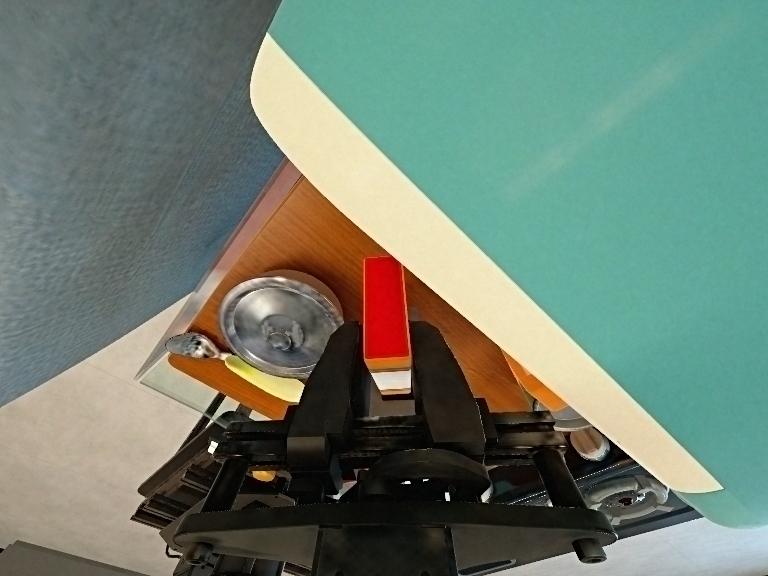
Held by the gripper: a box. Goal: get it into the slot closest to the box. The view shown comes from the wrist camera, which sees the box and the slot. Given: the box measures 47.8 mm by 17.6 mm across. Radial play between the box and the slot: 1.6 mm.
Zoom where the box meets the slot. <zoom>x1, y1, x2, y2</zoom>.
<zoom>340, 280, 510, 450</zoom>
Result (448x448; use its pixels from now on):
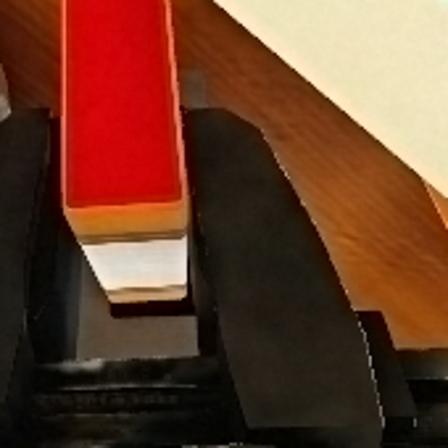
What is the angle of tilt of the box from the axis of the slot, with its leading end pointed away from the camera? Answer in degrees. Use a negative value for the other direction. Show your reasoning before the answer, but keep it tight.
If it were straight, the box would be seen about 17° from end-on
It's seen about 17° from end-on
Its tail end leans 17 - 17 = 0°
Final answer: 0
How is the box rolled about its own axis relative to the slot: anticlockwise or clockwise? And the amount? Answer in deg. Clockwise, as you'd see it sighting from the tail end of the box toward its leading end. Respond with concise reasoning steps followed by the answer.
Across its leading end, its midline runs from [106, 199] to [178, 195]
Matched to the slot, that would run from [106, 199] to [178, 196]
So it's rolled about 1° anticlockwise
Final answer: Anticlockwise, 1°
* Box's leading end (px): [142, 197]
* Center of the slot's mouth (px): [150, 203]
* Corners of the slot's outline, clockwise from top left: [106, 109], [185, 104], [202, 315], [109, 318]
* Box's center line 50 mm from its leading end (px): [127, 115]
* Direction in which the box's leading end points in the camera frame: [0.08, 0.52, 0.85]
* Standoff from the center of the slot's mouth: 0.4 mm
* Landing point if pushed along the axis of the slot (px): [142, 198]
